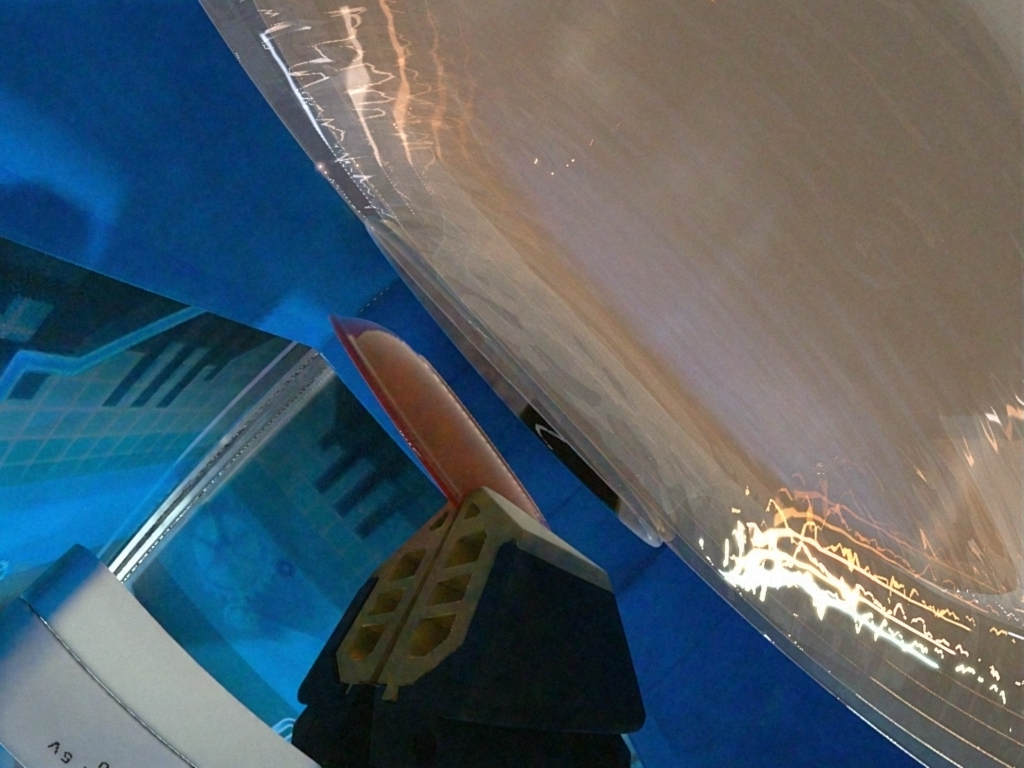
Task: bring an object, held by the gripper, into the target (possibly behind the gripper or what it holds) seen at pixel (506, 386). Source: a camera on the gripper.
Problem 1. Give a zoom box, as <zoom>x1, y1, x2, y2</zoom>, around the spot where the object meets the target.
<zoom>180, 160, 690, 670</zoom>
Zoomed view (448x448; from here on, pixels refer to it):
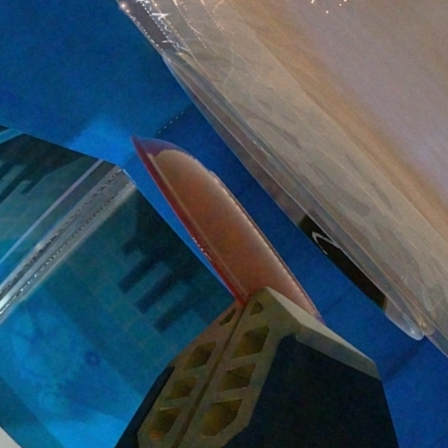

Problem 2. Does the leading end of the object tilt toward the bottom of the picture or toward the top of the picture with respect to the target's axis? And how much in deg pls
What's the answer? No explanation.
6° down

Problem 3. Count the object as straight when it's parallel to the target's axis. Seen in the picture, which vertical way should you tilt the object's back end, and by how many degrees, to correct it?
Down, 6°

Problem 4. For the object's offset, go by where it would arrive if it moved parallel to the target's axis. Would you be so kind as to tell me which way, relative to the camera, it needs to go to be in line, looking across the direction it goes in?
Toward the camera

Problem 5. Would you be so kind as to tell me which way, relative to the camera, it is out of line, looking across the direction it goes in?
Away from the camera

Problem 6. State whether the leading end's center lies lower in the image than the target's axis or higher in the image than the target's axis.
lower

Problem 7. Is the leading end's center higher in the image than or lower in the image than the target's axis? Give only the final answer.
lower

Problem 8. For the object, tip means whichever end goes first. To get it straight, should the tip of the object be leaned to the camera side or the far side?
Lean it 6° to the camera side.

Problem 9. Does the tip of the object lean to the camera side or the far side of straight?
It leans to the far side, by 6°.

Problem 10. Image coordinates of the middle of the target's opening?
(286, 199)

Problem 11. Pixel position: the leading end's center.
(265, 251)

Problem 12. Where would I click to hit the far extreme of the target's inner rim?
(282, 207)

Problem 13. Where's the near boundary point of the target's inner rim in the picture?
(295, 180)

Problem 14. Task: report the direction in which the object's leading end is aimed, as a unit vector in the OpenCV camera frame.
[0.80, -0.58, 0.18]

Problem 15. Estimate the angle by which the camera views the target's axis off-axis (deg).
86

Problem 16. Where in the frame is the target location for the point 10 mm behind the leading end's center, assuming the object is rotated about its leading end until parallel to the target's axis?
(249, 265)

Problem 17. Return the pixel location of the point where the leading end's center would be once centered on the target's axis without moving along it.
(247, 234)

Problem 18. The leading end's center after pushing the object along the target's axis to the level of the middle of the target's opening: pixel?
(300, 219)
